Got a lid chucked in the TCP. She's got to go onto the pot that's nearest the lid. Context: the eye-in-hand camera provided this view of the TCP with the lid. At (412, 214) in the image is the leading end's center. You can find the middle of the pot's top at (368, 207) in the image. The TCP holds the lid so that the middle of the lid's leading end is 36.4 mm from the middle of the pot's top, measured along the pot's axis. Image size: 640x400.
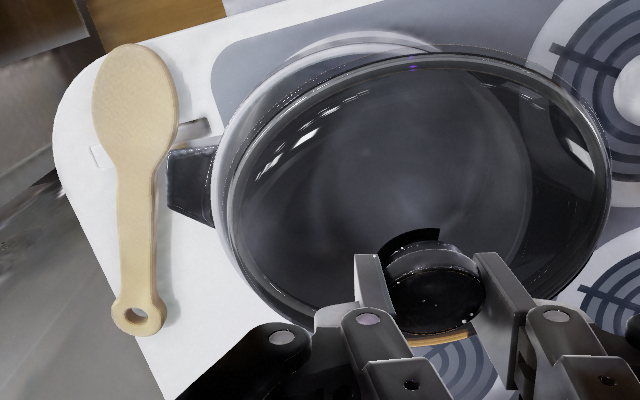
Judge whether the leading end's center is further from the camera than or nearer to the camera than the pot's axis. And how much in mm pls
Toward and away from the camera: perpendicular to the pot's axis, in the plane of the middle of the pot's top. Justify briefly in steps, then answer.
Leading end at (412, 214), pot at (368, 207)
Gap along the axis ≈ 36.4 mm
Pushed straight on, it lands at (404, 172)
Its miss has a component of 30.5 px nearer to the camera
Scale that way ≈ 2.4 px/mm
Offset = 30.5 / 2.4 = 12.7 mm
Answer: Nearer, 12.7 mm
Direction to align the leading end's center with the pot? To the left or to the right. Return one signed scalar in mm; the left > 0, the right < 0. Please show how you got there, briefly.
Leading end at (412, 214), pot at (368, 207)
Gap along the axis ≈ 36.4 mm
Pushed straight on, it lands at (404, 172)
Its miss has a component of 39.3 px to the right
Scale that way ≈ 2.63 px/mm
Offset = 39.3 / 2.63 = 14.9 mm
Answer: 14.9
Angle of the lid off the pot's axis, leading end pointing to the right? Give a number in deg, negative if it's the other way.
-2
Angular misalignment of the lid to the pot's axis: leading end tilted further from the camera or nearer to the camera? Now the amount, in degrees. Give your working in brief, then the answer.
If it were straight, the lid would be seen about 26° from end-on
It's seen about 45° from end-on
Its back end leans 45 - 26 = 19° further from the camera, so its leading end points nearer to the camera
Answer: Nearer, 19°
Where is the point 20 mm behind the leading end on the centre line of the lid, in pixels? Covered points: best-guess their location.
(422, 261)
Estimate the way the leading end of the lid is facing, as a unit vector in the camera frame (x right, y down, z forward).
[-0.03, -0.68, 0.74]
